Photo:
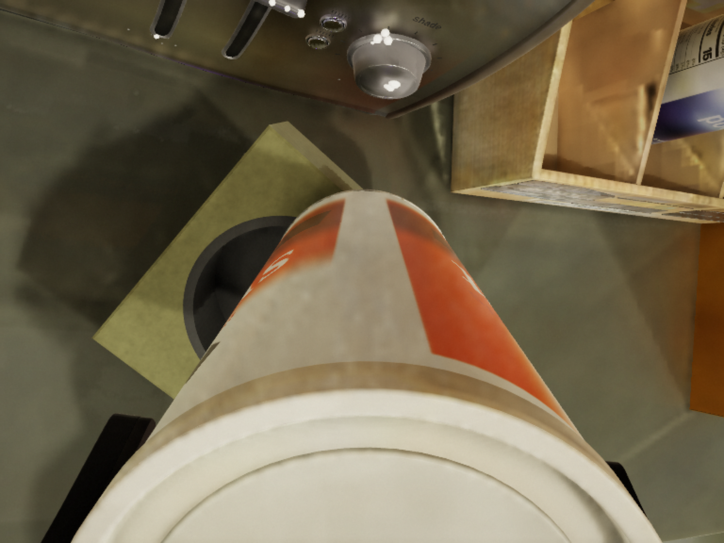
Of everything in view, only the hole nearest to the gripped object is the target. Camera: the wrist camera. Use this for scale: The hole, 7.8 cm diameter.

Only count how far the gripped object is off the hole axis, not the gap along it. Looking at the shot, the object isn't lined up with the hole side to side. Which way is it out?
Right
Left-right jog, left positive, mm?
30.8 mm
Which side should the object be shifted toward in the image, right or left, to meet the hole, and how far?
Left, 30.8 mm
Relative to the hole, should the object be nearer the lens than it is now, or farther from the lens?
Farther
